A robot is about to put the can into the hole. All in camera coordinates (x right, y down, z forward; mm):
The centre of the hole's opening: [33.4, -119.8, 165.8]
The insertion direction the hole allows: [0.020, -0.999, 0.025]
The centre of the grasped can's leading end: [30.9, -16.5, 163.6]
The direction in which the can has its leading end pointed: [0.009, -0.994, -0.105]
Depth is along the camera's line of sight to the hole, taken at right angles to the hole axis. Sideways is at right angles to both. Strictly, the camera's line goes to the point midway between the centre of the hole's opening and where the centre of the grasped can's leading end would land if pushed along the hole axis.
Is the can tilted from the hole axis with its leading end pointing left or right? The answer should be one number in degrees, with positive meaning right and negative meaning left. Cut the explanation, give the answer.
1
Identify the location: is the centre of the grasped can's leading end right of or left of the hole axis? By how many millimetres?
0.6 mm left
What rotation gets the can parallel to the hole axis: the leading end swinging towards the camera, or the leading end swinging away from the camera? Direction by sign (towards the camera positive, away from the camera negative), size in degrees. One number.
-7
